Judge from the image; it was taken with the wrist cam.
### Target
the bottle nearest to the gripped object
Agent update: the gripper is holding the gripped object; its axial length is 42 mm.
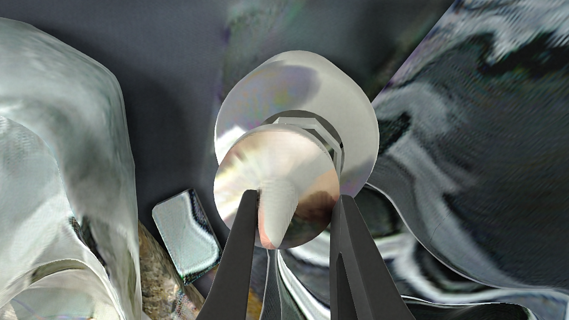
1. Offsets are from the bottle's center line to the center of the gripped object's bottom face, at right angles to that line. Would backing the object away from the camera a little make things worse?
Yes

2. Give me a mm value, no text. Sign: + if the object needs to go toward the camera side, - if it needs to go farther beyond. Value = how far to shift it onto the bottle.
4

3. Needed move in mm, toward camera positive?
4 mm

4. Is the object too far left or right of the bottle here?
left

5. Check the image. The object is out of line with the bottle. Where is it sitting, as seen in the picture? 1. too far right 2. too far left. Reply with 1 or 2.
2
